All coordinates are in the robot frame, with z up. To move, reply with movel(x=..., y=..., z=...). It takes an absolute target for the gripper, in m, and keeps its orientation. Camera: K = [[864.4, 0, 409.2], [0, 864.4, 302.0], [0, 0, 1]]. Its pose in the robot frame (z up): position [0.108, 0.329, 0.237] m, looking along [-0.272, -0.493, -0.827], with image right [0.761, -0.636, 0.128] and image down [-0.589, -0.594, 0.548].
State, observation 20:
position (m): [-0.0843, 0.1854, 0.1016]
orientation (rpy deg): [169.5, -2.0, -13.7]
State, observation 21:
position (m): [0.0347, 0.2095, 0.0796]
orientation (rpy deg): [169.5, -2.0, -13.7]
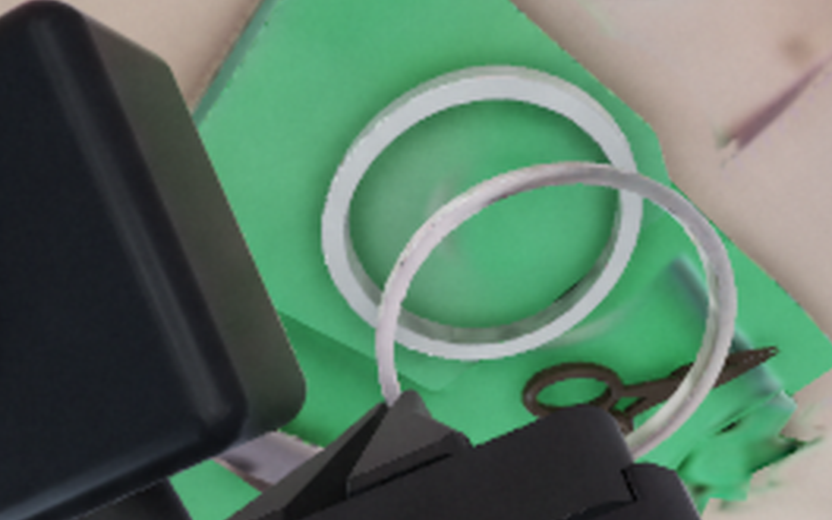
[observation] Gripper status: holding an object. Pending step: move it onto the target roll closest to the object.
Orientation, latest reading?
[169.5, -2.0, -13.7]
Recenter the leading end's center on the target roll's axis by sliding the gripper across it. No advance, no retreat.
movel(x=0.0329, y=0.2201, z=0.0796)
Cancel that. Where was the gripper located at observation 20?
[-0.0843, 0.1854, 0.1016]
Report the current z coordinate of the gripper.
0.0796
